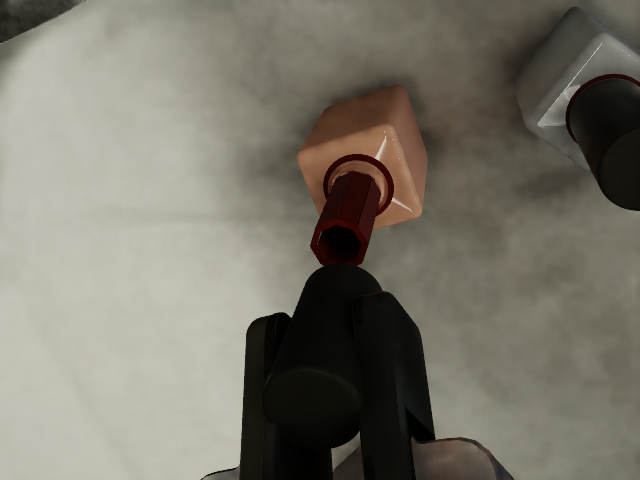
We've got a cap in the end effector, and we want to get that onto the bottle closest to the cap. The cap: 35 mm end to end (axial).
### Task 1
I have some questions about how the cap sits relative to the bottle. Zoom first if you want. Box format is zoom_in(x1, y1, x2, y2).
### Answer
zoom_in(200, 150, 490, 440)
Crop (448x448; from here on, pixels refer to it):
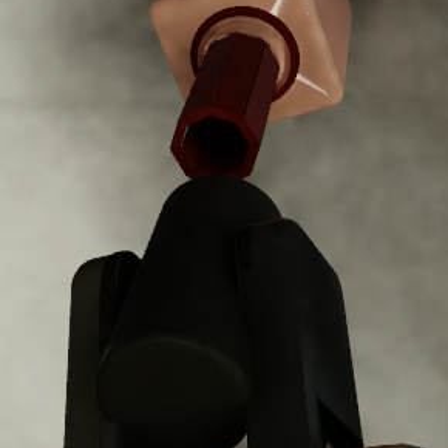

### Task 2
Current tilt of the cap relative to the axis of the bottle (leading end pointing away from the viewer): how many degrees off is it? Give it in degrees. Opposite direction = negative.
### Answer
1

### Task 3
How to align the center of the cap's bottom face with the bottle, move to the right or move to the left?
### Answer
Left

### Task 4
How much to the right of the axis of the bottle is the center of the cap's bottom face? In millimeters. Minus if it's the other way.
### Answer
4.2

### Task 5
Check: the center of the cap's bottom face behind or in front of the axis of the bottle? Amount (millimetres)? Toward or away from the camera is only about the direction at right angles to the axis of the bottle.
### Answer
5.9 mm behind

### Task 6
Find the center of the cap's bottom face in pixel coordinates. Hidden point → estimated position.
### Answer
(221, 229)

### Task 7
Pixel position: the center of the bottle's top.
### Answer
(214, 147)

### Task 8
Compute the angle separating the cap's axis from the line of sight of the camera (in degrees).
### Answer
32

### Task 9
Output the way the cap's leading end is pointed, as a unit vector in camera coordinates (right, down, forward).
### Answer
[0.18, -0.44, 0.88]

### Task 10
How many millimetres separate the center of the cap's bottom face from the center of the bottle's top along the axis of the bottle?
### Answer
10.5 mm

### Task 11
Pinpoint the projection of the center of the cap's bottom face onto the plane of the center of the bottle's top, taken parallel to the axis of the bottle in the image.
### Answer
(232, 190)

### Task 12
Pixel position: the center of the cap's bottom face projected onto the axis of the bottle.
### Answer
(202, 184)
